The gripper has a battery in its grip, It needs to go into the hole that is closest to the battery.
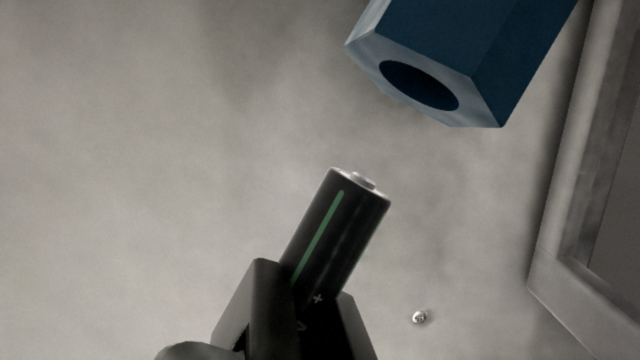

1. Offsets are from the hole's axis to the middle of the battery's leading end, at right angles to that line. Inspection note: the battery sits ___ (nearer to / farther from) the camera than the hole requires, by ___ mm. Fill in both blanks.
Nearer to, 2 mm

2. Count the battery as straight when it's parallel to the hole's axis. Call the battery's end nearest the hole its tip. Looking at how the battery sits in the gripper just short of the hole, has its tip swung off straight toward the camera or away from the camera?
Its tip has swung 9° toward the camera.
